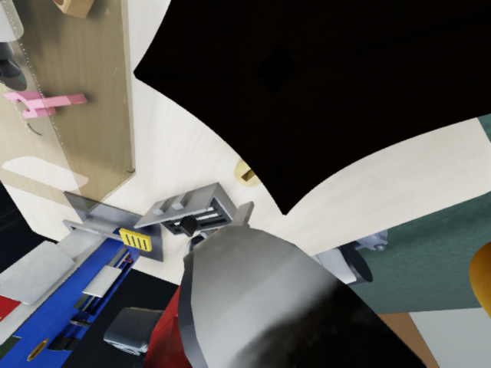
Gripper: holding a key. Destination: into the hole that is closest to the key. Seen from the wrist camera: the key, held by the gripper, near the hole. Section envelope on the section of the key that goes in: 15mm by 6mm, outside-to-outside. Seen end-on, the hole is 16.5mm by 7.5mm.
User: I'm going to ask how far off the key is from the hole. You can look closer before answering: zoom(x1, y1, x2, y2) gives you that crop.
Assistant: zoom(180, 140, 290, 250)
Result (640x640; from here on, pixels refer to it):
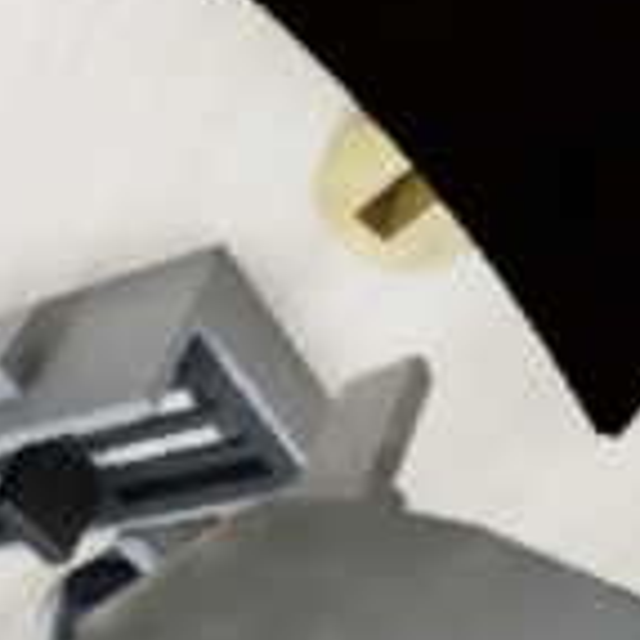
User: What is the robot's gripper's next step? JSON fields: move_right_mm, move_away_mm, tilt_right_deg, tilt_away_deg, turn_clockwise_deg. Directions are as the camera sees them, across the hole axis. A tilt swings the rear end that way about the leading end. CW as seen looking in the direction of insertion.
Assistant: {"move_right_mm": -3.2, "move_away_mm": 1.6, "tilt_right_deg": 10, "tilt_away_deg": -2, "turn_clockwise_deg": -8}
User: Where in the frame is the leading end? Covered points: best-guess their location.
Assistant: (394, 366)
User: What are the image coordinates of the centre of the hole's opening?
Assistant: (403, 201)
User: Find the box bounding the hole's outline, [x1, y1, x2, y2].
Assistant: [352, 156, 456, 242]
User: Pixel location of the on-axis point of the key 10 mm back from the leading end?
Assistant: (368, 426)
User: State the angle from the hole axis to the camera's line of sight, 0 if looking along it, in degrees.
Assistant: 35
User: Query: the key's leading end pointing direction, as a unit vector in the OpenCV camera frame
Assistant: [0.31, -0.59, 0.75]
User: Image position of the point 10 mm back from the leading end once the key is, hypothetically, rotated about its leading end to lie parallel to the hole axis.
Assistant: (383, 428)
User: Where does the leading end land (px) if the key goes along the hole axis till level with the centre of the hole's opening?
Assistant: (424, 196)
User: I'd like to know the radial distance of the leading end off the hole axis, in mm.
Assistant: 4
